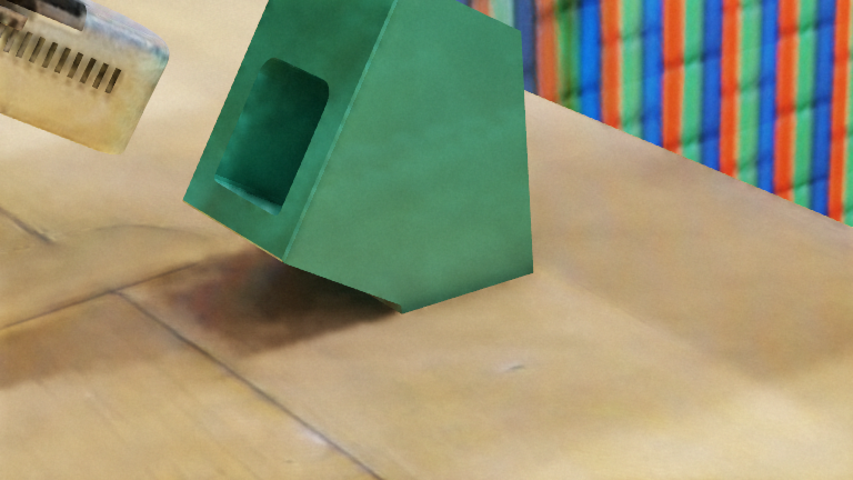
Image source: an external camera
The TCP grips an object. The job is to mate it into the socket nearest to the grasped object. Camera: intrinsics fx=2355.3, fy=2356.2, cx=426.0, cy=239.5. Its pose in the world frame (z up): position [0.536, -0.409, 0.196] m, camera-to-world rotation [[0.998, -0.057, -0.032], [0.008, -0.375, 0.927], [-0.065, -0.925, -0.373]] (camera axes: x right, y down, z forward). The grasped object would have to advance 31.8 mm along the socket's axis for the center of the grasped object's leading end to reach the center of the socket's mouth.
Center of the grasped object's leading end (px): [142, 95]
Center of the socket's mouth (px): [272, 133]
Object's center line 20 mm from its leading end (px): [57, 61]
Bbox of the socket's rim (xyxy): [212, 53, 335, 217]
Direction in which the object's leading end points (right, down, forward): [0.74, 0.29, 0.61]
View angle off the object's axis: 60°
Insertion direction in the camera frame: [0.75, 0.29, 0.60]
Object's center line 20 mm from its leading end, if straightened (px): [57, 61]
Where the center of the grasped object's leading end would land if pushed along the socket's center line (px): [269, 145]
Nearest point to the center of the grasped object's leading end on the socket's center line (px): [145, 83]
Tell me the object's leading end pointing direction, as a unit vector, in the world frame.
[0.70, 0.46, -0.54]
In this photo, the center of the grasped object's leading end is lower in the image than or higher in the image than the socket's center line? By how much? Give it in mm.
2.5 mm lower
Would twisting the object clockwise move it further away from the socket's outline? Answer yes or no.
Yes
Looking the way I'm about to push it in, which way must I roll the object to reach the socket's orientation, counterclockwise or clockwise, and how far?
Counterclockwise, 5°.
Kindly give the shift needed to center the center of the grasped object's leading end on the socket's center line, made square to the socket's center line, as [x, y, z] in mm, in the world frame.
[0.6, 1.5, 2.1]
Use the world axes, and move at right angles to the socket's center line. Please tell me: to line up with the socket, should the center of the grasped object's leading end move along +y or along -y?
+y
